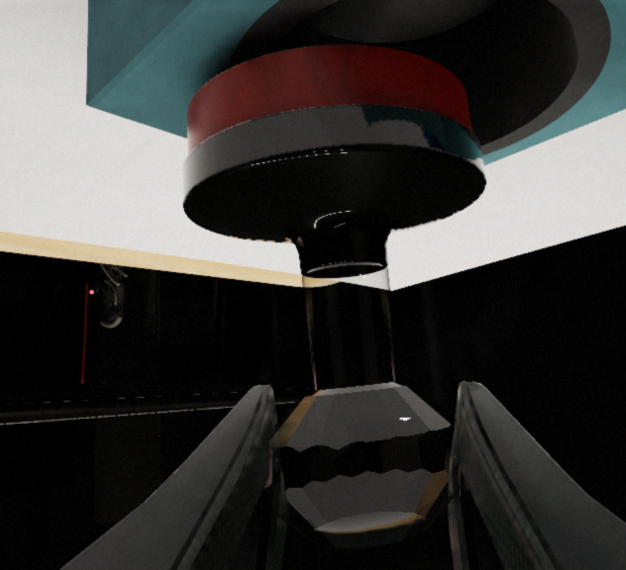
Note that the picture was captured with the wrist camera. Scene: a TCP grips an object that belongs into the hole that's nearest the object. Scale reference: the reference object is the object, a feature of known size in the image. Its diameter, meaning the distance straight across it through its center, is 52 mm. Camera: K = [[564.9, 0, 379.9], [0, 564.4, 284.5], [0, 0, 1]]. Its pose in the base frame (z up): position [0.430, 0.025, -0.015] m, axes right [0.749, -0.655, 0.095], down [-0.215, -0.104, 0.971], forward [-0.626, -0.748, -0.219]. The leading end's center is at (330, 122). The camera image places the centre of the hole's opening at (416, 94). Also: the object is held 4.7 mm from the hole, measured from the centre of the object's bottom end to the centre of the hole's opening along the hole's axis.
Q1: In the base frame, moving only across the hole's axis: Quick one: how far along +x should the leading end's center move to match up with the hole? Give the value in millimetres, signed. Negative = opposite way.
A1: 11.5
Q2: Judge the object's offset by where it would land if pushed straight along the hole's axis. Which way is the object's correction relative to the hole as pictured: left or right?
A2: Right
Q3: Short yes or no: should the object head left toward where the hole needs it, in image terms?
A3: No
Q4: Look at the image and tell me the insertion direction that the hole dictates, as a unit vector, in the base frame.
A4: [0.00, 0.00, -1.00]
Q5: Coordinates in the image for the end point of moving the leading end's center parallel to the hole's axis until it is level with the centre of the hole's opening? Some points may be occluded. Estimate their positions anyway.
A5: (328, 99)
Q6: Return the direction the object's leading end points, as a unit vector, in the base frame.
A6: [0.04, 0.06, -1.00]
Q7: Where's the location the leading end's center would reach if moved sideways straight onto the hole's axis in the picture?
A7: (418, 117)
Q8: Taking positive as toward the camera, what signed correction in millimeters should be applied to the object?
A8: -1.7 mm
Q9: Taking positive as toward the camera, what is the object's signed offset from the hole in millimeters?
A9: +1.7 mm
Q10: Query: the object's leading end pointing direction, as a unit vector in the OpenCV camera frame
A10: [-0.11, -0.98, 0.15]
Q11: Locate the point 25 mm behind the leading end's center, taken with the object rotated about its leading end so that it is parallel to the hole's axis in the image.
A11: (341, 254)
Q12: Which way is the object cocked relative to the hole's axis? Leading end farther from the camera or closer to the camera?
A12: Closer
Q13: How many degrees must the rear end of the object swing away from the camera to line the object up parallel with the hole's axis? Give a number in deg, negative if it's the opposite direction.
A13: -4
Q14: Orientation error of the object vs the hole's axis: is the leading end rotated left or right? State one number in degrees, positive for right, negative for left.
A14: 0
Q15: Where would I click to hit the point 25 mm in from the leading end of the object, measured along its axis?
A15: (343, 257)
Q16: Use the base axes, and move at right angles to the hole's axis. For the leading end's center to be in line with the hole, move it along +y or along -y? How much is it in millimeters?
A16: 11.4 mm -y
